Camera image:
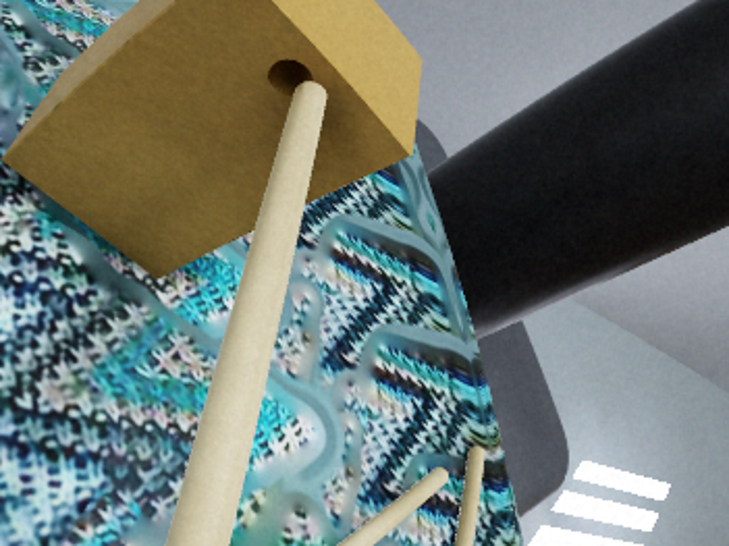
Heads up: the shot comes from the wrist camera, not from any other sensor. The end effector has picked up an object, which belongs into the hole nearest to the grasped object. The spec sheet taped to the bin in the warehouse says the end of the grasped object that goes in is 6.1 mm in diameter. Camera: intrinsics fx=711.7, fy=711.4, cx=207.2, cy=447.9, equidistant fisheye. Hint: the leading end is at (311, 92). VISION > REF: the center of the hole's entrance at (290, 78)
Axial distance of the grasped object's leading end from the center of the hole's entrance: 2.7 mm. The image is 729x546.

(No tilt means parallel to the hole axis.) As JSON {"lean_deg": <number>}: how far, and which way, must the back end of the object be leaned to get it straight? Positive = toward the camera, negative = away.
{"lean_deg": -3}
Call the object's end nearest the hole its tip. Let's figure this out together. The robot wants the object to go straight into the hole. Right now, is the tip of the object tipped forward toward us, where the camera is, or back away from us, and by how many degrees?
Back away from us, 3 degrees.
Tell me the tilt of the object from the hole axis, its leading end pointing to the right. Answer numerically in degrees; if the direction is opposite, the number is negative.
-1
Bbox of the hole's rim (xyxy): [268, 59, 312, 96]
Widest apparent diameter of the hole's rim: 46 px
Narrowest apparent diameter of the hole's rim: 36 px
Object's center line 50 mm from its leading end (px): (264, 281)
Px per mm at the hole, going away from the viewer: 4.2
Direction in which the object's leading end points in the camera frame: [0.23, -0.85, 0.47]
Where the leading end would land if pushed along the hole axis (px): (313, 85)
